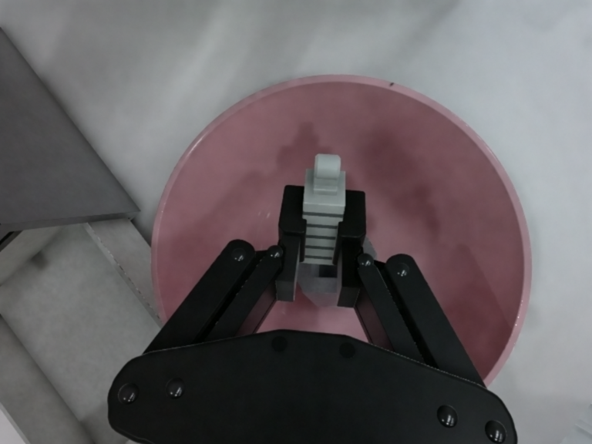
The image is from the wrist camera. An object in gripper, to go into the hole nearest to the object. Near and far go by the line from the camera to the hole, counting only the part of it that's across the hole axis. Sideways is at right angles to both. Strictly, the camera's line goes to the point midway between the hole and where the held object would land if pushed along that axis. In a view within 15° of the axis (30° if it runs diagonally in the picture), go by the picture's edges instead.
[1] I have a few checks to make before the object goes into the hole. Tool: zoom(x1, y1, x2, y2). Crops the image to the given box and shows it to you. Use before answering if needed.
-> zoom(200, 100, 440, 340)
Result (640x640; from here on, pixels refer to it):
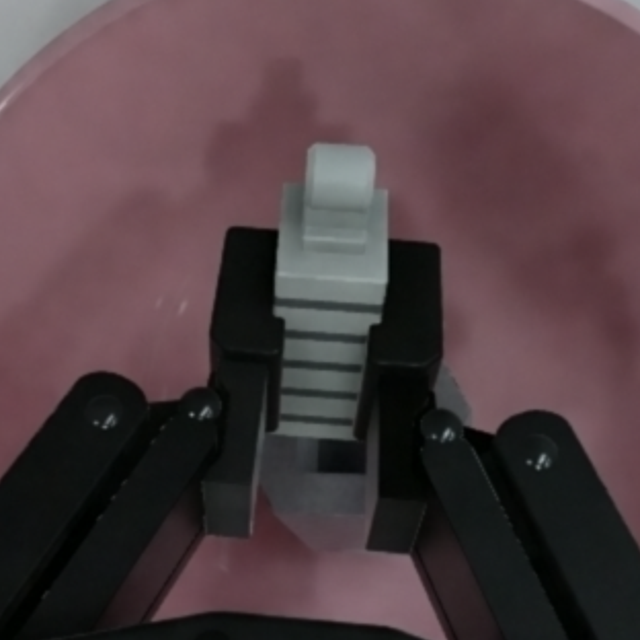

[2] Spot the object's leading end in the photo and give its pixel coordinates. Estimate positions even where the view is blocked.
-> (317, 373)

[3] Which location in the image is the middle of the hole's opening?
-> (342, 405)

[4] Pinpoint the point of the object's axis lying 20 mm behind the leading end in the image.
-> (328, 275)

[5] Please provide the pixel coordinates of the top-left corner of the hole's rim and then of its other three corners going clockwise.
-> (303, 338), (388, 339), (383, 475), (295, 471)

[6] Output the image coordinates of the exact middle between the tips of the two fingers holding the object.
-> (328, 270)

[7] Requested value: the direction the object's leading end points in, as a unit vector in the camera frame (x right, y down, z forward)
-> [-0.02, 0.61, 0.80]

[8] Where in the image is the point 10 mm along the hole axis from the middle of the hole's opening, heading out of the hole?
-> (335, 388)

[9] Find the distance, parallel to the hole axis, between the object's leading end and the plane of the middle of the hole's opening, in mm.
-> 28 mm

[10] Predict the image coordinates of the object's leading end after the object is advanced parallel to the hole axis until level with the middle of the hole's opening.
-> (340, 422)

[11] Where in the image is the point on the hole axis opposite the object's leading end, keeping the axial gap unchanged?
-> (320, 353)

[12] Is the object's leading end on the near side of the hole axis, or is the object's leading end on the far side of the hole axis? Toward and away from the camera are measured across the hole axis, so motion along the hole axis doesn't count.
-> Near side

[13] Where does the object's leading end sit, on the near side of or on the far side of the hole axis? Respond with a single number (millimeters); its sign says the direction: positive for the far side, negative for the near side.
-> -2

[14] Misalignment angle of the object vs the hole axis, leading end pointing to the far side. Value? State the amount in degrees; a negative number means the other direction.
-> -14

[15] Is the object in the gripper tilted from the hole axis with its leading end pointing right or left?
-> Left

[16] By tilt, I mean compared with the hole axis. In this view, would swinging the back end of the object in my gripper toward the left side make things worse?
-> No

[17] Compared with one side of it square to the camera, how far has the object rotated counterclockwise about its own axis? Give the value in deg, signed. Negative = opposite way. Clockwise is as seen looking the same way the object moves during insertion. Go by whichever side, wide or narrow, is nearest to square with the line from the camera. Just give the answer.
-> 3
